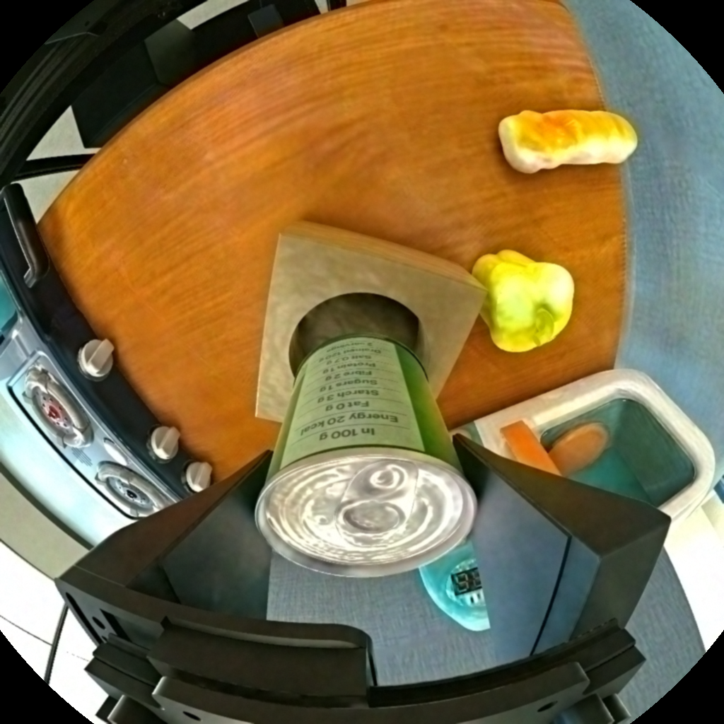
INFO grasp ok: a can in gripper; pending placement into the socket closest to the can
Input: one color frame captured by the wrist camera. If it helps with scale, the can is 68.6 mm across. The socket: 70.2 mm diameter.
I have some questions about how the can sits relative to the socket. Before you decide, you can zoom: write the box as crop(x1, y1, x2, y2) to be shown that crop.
crop(140, 250, 540, 650)
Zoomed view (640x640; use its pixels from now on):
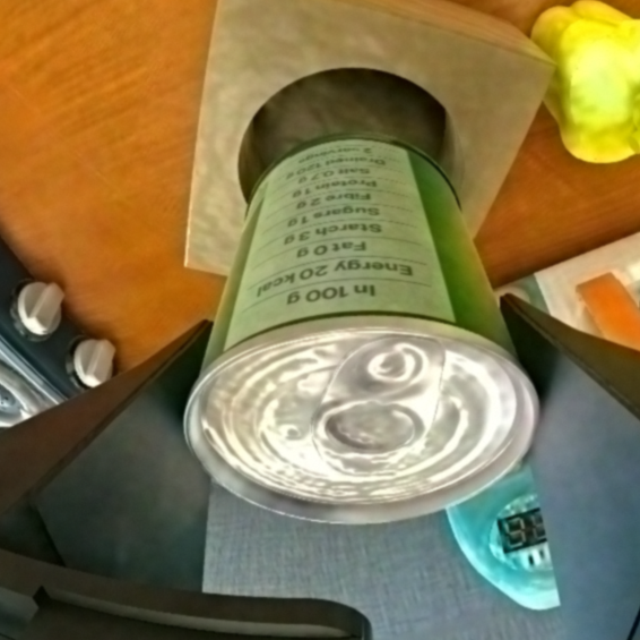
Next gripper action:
Tilt the can's rear end 7° away from the camera, pivoting on its leading end. Move the can 17.0 mm towards the camera. Then slide it straight in.
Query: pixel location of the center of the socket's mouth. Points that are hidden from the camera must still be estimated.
(351, 176)
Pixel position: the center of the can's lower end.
(353, 232)
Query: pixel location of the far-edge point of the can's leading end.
(357, 314)
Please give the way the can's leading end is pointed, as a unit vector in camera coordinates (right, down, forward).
[-0.02, -0.44, 0.90]
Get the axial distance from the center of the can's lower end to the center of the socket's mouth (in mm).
6.4 mm
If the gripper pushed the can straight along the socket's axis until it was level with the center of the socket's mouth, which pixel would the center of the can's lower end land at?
(353, 220)
